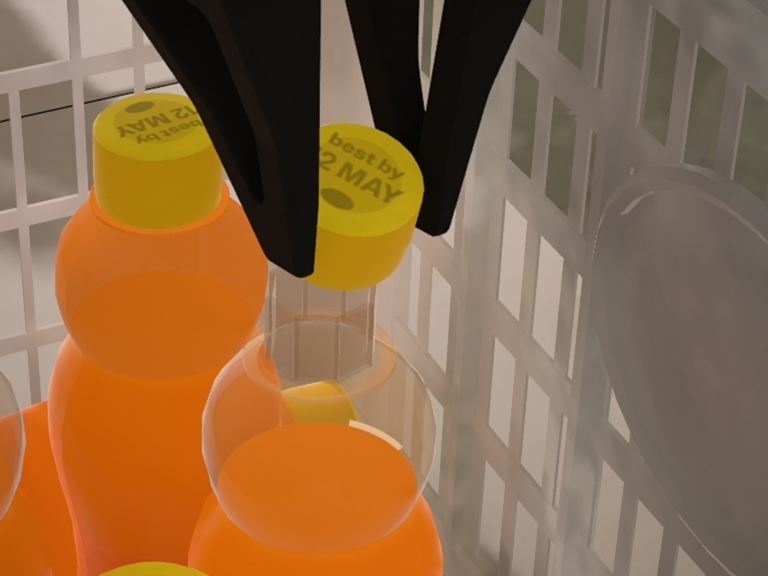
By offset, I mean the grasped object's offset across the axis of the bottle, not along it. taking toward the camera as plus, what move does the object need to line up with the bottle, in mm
+7 mm
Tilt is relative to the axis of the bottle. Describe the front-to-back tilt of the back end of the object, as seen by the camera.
Leaning toward the camera
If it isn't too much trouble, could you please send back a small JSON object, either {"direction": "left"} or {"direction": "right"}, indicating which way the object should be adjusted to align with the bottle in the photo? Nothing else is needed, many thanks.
{"direction": "left"}
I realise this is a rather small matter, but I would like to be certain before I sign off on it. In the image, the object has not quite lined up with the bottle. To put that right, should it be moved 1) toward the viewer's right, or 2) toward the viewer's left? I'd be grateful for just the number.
2
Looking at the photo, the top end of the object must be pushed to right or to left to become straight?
left
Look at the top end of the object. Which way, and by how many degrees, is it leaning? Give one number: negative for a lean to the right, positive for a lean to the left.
-9°
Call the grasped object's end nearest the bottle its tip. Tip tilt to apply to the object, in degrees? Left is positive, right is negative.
-9°
